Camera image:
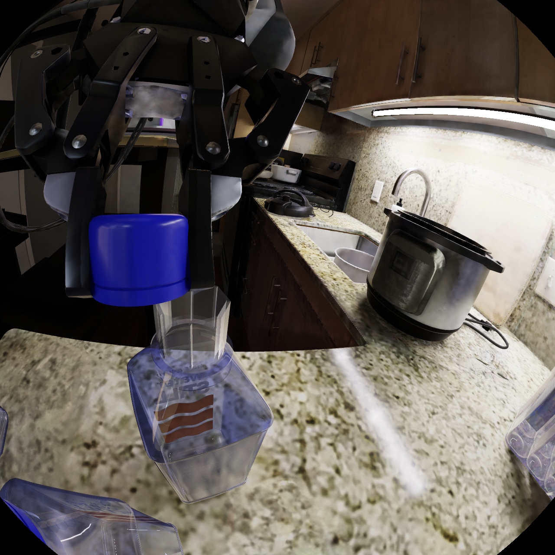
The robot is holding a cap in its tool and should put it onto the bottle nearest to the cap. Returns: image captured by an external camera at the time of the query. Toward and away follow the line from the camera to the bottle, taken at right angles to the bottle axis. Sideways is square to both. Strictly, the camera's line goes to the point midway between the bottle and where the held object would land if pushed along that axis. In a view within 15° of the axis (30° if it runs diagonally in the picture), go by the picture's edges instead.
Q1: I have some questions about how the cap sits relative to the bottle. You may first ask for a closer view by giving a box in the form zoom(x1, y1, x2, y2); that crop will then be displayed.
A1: zoom(0, 170, 280, 450)
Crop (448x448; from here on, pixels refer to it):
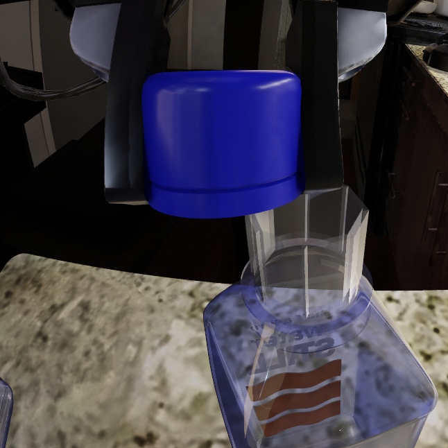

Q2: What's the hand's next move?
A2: Swing the cap's back end 16 degrees toward the camera, pivoting on its leading end. Shift the cap 16.5 mm right. Then push it straight on.

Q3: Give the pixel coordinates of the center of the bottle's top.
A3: [306, 207]

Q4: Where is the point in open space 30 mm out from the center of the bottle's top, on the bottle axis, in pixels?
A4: [314, 62]

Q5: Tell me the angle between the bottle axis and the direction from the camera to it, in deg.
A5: 55 degrees

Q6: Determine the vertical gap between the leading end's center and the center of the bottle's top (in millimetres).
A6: 4.8 mm

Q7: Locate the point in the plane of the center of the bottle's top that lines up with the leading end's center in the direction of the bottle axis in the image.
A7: [227, 209]

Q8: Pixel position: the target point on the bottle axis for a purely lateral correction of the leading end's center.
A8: [306, 187]
